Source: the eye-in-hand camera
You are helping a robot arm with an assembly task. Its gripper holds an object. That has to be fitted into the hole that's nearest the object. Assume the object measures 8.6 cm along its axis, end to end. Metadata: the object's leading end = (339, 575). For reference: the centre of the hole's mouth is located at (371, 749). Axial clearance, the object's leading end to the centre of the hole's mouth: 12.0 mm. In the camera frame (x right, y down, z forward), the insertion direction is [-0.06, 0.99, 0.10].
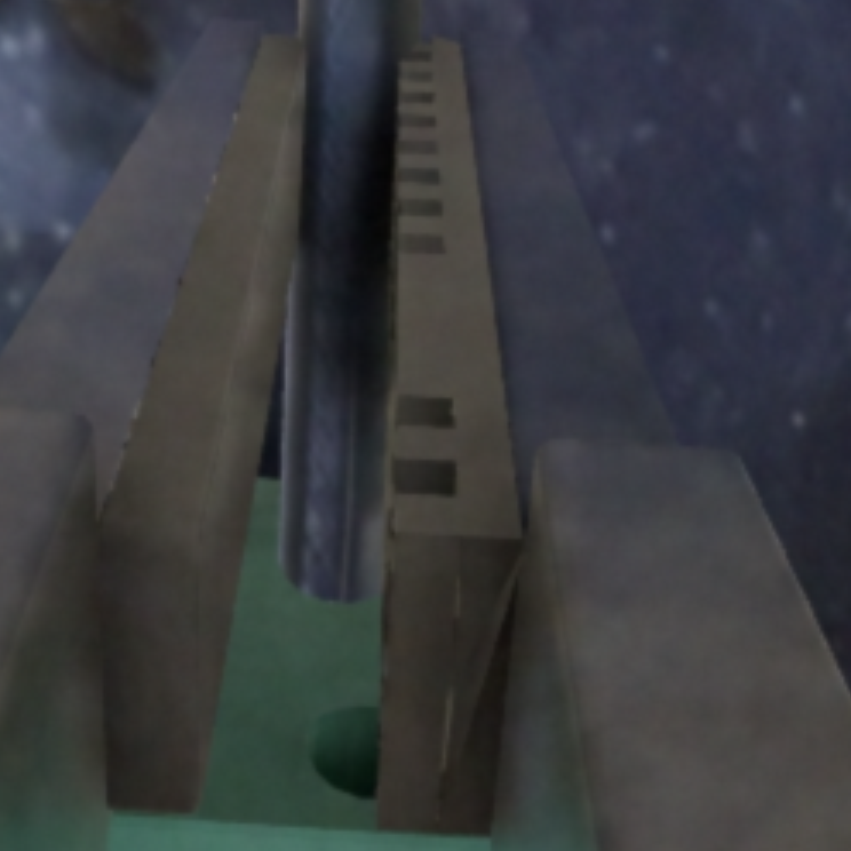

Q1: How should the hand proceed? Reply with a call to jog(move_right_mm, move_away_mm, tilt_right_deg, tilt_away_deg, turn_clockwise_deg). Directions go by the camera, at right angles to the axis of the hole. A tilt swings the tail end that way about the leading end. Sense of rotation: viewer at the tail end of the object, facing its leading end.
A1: jog(2.8, -0.1, 1, 1, 0)

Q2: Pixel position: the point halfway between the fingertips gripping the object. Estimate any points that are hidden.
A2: (357, 119)

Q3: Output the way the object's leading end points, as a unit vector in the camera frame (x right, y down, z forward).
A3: [-0.04, 0.99, 0.11]

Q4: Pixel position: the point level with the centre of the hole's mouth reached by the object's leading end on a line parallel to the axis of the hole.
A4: (330, 746)

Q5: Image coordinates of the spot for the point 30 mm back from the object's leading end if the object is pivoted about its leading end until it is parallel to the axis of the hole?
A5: (365, 131)
